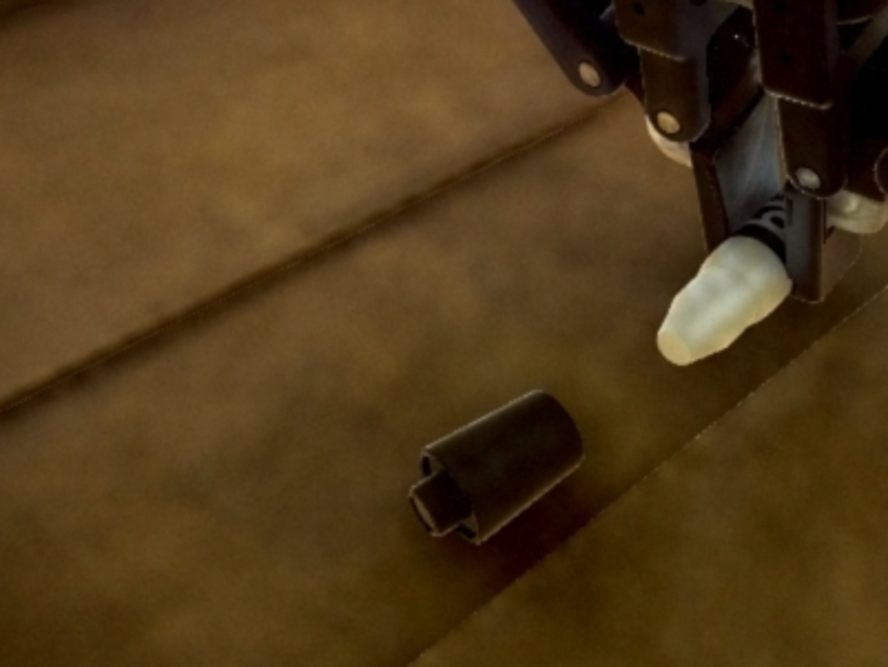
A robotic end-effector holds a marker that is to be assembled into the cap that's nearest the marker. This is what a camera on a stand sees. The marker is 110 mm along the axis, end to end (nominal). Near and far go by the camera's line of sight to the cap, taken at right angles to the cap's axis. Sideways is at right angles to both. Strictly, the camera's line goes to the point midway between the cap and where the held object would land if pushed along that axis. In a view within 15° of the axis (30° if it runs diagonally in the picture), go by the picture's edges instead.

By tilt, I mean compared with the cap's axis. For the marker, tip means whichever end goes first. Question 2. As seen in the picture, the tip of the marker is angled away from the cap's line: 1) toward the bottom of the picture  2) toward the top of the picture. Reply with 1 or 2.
1
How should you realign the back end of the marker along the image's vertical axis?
Tilt it down
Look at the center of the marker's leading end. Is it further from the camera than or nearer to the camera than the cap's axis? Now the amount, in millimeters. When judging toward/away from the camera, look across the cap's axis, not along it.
3.1 mm further
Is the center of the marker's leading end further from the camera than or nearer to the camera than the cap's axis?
Further
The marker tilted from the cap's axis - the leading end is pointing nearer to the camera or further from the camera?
Nearer
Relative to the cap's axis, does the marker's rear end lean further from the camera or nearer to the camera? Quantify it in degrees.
5° further
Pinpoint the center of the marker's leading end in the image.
[673, 348]
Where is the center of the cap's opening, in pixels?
[555, 428]
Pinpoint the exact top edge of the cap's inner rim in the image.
[533, 392]
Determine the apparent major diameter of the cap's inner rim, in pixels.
83
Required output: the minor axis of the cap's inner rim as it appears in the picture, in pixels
32
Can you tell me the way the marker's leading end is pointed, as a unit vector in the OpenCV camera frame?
[-0.62, 0.55, -0.56]
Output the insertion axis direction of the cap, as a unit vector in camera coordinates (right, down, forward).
[-0.76, 0.45, -0.48]
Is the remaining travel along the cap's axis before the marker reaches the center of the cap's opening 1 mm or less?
No
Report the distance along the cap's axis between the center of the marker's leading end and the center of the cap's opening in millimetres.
31.0 mm
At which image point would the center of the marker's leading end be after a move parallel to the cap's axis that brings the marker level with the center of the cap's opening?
[548, 428]
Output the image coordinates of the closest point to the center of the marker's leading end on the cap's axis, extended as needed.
[682, 346]
